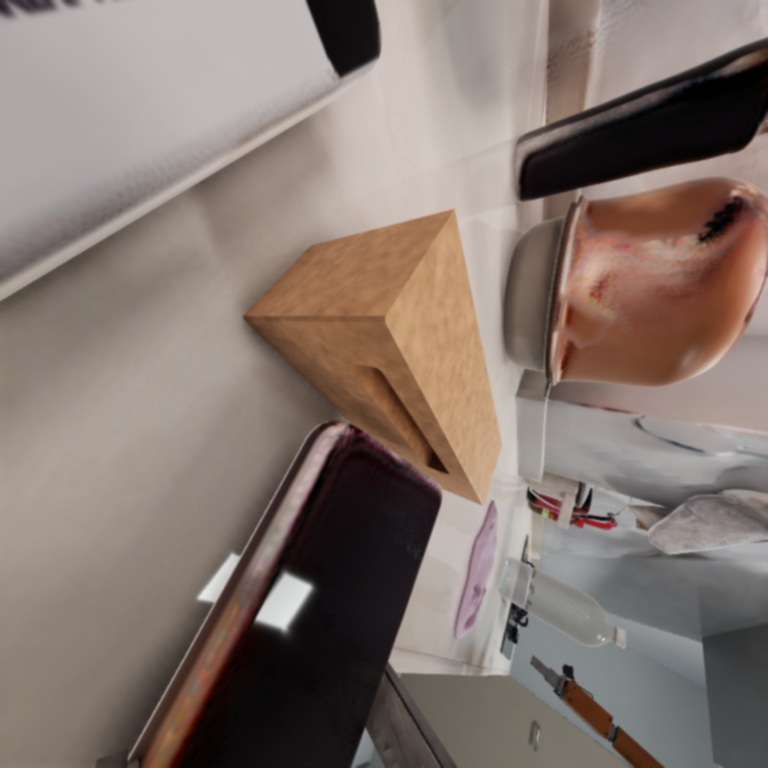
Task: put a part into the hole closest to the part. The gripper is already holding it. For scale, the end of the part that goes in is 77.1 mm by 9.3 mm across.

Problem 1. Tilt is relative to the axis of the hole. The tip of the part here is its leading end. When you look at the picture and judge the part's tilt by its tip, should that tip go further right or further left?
The tip should go further right.
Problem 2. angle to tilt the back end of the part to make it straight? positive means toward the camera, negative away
+5°
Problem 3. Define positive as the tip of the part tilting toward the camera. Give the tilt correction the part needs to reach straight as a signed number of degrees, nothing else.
-5
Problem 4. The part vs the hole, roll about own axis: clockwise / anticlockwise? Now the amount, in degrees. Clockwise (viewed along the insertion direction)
Anticlockwise, 5°
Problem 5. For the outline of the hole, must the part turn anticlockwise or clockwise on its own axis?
Clockwise
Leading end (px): (400, 457)
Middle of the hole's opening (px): (410, 433)
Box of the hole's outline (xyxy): [343, 362, 450, 475]
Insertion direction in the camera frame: [0.45, -0.80, 0.41]
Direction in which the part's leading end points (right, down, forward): [0.41, -0.85, 0.33]
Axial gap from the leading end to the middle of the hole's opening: 9.9 mm
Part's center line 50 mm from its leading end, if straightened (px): (325, 618)
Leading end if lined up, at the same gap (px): (399, 457)
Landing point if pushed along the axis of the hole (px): (411, 433)
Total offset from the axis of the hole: 0.3 mm
